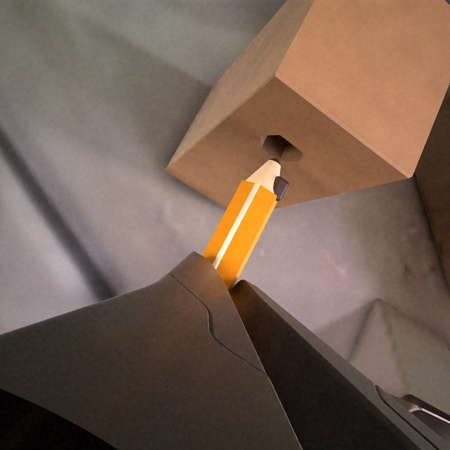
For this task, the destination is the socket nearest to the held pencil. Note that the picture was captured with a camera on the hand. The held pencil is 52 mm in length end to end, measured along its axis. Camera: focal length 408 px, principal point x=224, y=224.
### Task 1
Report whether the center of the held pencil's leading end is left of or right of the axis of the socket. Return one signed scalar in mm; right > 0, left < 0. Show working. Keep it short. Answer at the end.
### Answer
Leading end at x=279, y=154, socket at x=280, y=149
Gap along the axis ≈ 1.4 mm
Pushed straight in, it lands at x=281, y=149
Its miss has a component of 0.8 px right
Scale that way ≈ 4.27 px/mm
Offset = 0.8 / 4.27 = 0.2 mm
Final answer: 0.2

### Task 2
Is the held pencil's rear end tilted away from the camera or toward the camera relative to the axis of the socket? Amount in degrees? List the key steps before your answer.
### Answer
If it were straight, the held pencil would be seen about 64° from end-on
It's seen about 69° from end-on
Its rear end leans 69 - 64 = 5° away from the camera, so its leading end points toward the camera
Final answer: Away, 5°

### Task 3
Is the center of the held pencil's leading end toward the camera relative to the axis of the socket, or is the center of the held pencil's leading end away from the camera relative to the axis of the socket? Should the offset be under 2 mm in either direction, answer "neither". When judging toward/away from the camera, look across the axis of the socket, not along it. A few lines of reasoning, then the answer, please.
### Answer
Leading end at x=279, y=154, socket at x=280, y=149
Gap along the axis ≈ 1.4 mm
Pushed straight in, it lands at x=281, y=149
Its miss has a component of 0.4 px away from the camera
Scale that way ≈ 1.96 px/mm
Offset = 0.4 / 1.96 = 0.2 mm
Final answer: neither

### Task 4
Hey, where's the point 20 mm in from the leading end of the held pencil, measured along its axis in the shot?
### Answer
x=240, y=229

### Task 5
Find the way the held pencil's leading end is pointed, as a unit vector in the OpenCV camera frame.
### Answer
[0.46, -0.87, 0.16]

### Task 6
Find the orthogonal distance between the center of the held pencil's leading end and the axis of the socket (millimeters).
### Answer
0.3 mm
